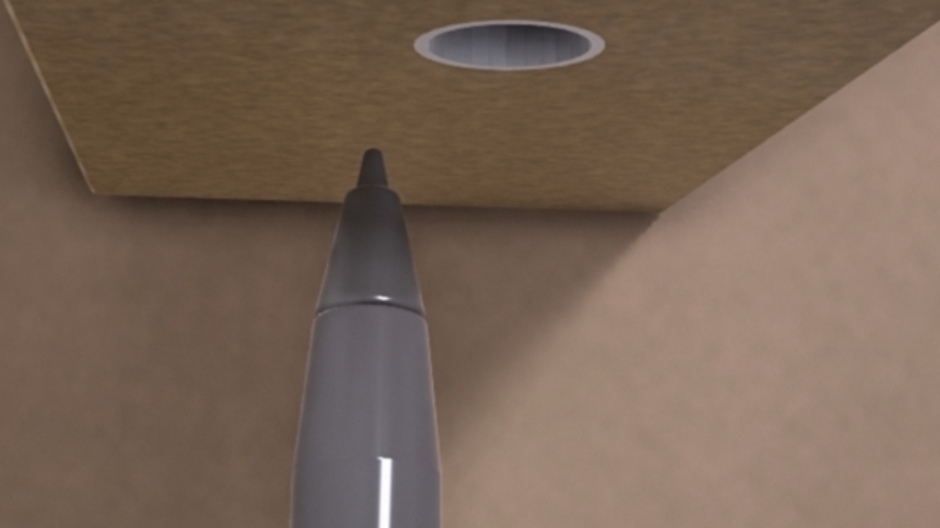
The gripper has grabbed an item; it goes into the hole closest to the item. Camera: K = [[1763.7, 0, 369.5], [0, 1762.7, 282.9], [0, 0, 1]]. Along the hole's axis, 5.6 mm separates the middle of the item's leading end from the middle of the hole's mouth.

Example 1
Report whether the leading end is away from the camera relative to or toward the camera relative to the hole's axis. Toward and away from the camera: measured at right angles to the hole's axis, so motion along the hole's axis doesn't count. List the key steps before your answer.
Leading end at [373, 148], hole at [509, 46]
Gap along the axis ≈ 5.6 mm
Pushed straight in, it lands at [374, 65]
Its miss has a component of 20.0 px away from the camera
Scale that way ≈ 3.97 px/mm
Offset = 20.0 / 3.97 = 5.0 mm
=> Away

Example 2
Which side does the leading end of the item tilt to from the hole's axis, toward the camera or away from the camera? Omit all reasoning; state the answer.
Away
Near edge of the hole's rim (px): [512, 23]
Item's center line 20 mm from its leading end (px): [367, 444]
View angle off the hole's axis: 75°
